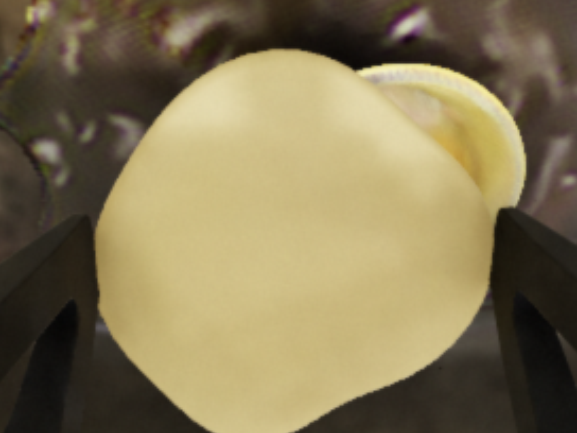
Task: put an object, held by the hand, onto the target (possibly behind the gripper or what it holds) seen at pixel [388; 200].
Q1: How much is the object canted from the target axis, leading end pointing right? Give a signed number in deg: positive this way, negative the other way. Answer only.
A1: 1
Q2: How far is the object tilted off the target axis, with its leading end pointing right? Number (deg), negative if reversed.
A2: 1
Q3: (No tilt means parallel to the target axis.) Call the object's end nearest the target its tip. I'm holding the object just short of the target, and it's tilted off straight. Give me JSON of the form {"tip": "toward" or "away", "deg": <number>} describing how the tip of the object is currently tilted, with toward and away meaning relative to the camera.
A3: {"tip": "away", "deg": 11}
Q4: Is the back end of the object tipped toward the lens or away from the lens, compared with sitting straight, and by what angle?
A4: Toward the lens, 11°
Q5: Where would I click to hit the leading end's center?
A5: (295, 245)
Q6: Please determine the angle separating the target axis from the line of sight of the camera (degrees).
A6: 40
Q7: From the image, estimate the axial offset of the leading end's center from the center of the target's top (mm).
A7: 10.4
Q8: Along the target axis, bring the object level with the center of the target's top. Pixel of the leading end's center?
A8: (292, 207)
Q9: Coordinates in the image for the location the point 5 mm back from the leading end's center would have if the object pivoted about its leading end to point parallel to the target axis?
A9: (297, 265)
